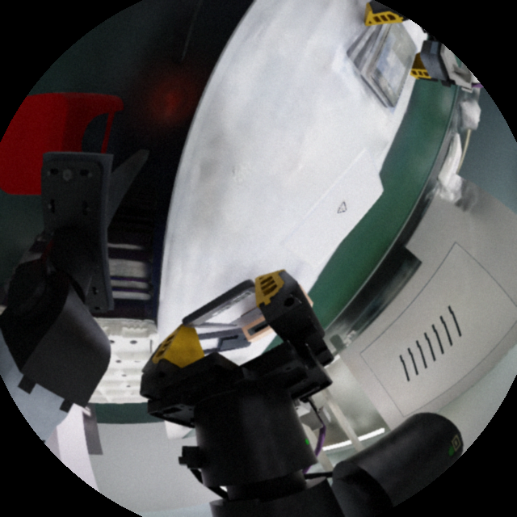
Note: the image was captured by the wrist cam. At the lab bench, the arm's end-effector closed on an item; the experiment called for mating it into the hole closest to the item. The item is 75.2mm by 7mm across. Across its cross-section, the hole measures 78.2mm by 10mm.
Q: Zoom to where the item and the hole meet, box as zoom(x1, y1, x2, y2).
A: zoom(190, 230, 310, 350)
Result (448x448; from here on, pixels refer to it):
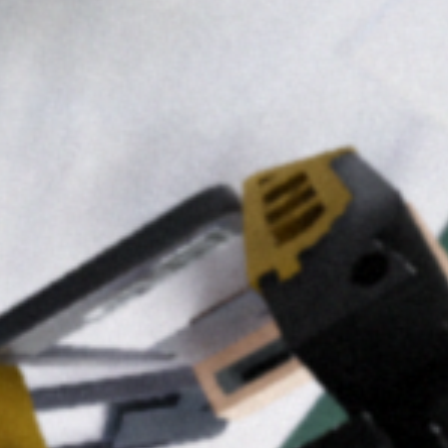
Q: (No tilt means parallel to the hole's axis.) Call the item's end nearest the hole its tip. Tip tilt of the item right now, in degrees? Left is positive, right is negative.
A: -3°
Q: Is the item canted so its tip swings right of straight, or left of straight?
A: Right
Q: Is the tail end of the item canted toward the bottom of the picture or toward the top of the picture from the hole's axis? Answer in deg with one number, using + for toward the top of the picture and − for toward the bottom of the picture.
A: -8
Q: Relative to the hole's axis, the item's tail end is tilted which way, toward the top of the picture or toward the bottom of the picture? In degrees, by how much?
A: 8° down
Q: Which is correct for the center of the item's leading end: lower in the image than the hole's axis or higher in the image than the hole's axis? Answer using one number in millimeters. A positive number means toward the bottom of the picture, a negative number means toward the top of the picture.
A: -6.2
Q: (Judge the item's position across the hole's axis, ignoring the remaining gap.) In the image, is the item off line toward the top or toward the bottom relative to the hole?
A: Toward the top
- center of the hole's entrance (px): [311, 333]
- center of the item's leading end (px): [261, 318]
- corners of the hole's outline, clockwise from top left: [227, 368], [383, 276], [395, 295], [238, 387]
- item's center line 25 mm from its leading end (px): [245, 315]
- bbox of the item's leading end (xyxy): [190, 270, 334, 364]
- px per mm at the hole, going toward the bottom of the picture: 2.3
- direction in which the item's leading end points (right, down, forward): [0.25, 0.33, 0.91]
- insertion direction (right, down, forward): [0.20, 0.45, 0.87]
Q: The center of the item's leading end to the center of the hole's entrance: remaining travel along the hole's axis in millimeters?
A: Hard to tell from nearly end-on: roughly 0 to 19 mm. A side view would help.
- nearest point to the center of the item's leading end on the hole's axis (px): [309, 330]
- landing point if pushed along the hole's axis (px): [263, 321]
